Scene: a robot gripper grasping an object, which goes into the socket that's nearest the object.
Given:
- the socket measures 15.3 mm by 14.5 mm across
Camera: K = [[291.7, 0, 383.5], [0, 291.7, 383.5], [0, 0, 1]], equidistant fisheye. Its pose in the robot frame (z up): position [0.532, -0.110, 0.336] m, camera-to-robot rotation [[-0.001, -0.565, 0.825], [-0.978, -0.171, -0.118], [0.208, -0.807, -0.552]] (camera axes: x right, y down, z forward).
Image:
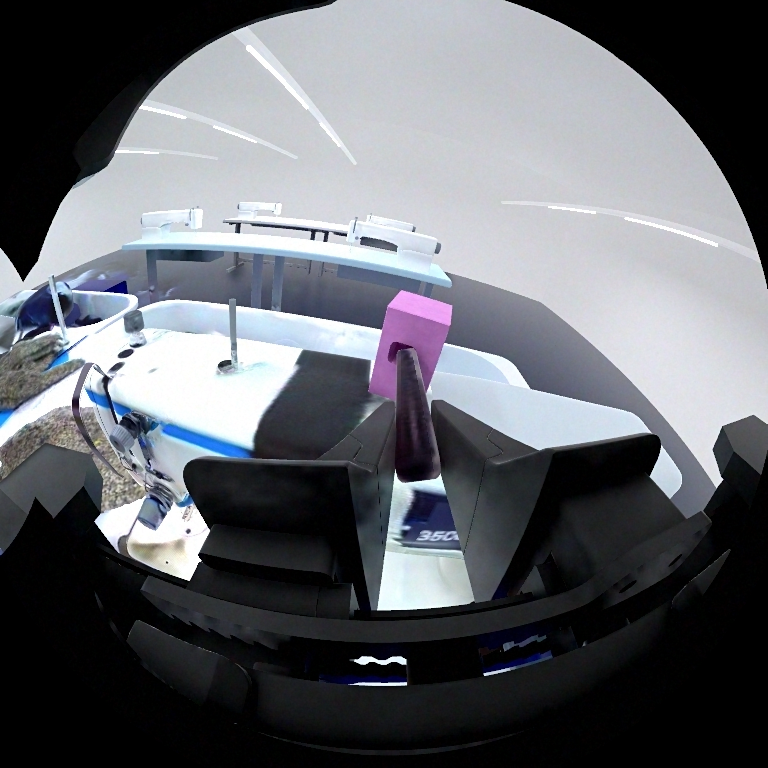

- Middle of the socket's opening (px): (401, 355)
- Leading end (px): (407, 356)
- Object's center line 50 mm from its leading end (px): (412, 406)
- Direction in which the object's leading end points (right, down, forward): [0.03, -0.51, 0.86]
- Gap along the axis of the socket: 2.9 mm
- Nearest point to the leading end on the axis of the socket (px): (400, 357)
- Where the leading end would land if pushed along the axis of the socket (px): (408, 354)
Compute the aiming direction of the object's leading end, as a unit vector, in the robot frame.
[1.00, -0.04, -0.06]
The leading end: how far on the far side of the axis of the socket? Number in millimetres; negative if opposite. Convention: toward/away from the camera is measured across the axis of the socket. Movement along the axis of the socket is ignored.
-2.2
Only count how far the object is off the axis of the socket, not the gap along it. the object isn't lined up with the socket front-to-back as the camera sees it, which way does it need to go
back, away from the camera
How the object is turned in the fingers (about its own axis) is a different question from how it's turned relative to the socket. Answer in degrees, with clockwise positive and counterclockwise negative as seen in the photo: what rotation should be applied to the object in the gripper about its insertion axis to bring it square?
+8°
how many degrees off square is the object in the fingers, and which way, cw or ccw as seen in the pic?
8° ccw
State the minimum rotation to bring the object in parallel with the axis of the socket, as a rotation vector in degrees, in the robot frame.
[-1, -3, -12]
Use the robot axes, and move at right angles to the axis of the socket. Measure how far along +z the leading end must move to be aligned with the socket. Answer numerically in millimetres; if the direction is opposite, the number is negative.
-1.8
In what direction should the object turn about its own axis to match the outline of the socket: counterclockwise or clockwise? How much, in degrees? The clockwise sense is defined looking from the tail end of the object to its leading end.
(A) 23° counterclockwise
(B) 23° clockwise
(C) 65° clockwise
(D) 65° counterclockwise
B
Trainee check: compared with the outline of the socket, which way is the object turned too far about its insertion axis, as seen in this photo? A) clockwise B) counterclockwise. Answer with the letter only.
B
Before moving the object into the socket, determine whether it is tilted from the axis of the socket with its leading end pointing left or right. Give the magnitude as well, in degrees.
Left, 11°
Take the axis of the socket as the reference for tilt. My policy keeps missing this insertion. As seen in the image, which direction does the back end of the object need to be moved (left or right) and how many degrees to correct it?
Left, 11 degrees
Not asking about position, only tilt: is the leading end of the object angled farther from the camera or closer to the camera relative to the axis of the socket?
Farther
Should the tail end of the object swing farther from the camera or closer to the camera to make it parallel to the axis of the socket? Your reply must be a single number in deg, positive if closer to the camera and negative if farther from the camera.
-5
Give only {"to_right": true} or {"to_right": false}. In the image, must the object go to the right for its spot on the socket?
{"to_right": false}
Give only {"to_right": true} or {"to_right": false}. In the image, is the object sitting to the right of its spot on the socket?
{"to_right": true}
